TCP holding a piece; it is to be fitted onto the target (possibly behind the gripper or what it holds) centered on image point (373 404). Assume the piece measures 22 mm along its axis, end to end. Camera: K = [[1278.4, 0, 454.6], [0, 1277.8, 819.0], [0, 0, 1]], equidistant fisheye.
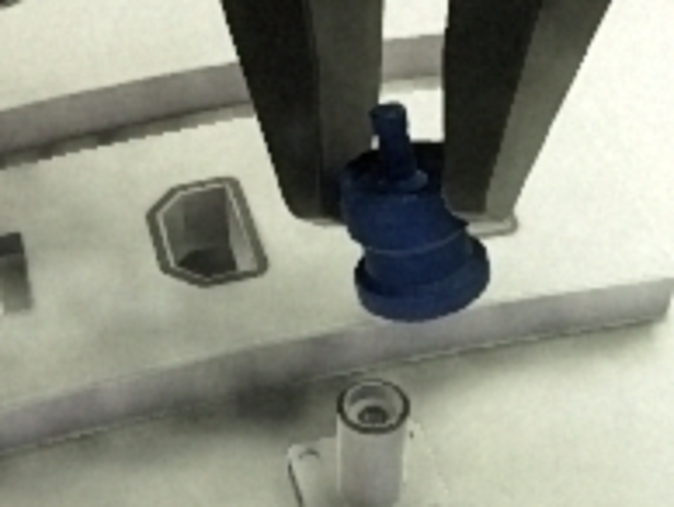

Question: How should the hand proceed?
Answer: Swing the piece's back end 13° to the right and 10° toward the viewer, pivoting on its leading end. Shift the piece 4.8 mm to the left and 4.4 mm toward the viewer. Then guide it straight on.
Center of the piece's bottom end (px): x=424, y=285
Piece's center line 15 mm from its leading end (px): x=399, y=166
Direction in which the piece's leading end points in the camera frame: [0.15, 0.53, 0.83]
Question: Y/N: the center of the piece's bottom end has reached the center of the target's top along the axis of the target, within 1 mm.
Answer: No
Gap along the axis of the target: 15.1 mm
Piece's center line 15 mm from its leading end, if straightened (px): x=433, y=179
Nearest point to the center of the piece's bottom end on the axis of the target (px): x=377, y=312
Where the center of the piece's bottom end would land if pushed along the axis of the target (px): x=417, y=377
